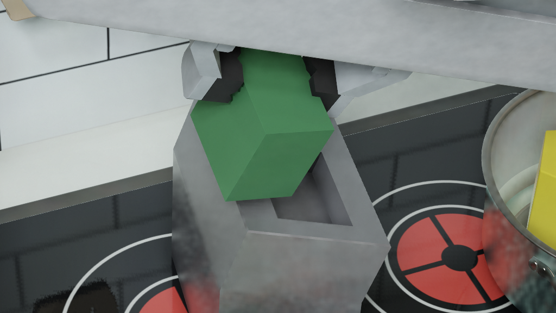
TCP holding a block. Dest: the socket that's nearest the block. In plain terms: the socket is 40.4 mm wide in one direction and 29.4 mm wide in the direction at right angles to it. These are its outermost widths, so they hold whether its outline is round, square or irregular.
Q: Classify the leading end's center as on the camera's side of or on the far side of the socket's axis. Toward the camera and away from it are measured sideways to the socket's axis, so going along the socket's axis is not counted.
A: camera's side
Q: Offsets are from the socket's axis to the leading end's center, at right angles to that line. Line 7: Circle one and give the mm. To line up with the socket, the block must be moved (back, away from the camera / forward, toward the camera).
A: Back, away from the camera, 15 mm
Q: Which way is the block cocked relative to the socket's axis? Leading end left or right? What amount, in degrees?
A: left, 5°
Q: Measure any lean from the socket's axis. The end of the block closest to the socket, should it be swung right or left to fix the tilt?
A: It should be swung right.
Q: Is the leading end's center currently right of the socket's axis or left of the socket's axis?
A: left
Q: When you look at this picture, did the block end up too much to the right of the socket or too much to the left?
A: left
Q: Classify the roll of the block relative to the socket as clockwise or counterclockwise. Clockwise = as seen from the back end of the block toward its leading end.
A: counterclockwise
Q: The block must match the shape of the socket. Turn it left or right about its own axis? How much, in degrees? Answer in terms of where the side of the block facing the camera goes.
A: left, 11°
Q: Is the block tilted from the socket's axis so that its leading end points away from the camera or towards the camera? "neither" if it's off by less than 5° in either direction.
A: away
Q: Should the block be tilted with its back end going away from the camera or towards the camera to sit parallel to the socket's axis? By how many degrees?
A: away, 12°
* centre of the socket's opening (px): [300, 184]
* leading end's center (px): [240, 155]
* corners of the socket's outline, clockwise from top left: [249, 143], [321, 152], [353, 226], [277, 218]
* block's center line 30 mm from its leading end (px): [272, 101]
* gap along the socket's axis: 10 mm
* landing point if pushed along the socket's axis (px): [230, 177]
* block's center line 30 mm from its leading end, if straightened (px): [270, 87]
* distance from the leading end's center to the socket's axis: 28 mm
